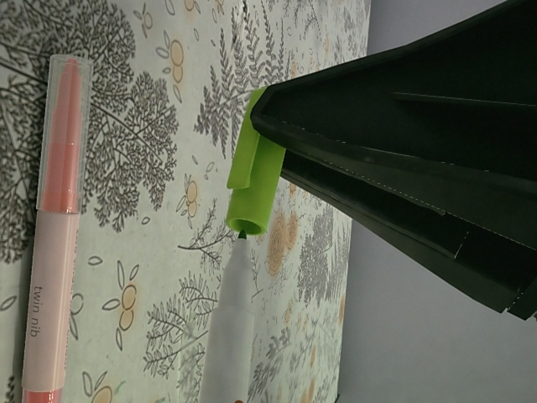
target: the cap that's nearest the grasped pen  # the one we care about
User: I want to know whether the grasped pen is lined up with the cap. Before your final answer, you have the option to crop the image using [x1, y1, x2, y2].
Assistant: [160, 160, 340, 340]
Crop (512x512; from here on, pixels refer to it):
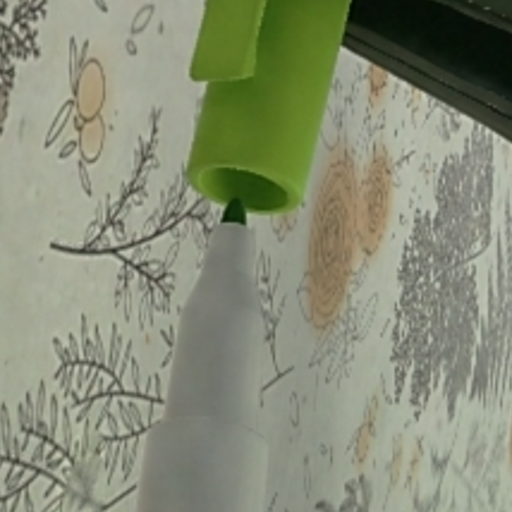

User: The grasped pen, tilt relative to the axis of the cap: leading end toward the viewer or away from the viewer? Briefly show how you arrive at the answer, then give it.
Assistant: If it were straight, the grasped pen would be seen about 68° from end-on
It's seen about 58° from end-on
Its tail end leans 68 - 58 = 10° toward the viewer, so its leading end points away from the viewer
Final answer: Away

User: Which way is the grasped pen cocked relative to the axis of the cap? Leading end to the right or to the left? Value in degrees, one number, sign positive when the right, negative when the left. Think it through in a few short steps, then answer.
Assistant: Leading end at (236, 197)
20 mm back along its center line: (212, 402)
If it were straight, that would be at (183, 410)
The difference has a component of 25.6 px to the right
At about 11.93 px/mm, that's 25.6 / 11.93 = 2.1 mm
Its tail end leans asin(2.1 / 20) = 6° that way, so its leading end points to the left
Final answer: -6

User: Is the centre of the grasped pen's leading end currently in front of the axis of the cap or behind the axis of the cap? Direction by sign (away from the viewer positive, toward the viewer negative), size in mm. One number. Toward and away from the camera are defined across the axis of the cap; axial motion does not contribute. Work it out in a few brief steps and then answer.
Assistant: Leading end at (236, 197), cap at (243, 188)
Gap along the axis ≈ 1.6 mm
Pushed straight in, it lands at (240, 181)
Its miss has a component of 6.2 px toward the viewer
Scale that way ≈ 4.13 px/mm
Offset = 6.2 / 4.13 = 1.5 mm
Final answer: -1.5
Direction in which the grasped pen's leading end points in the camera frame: [0.08, -0.82, 0.57]
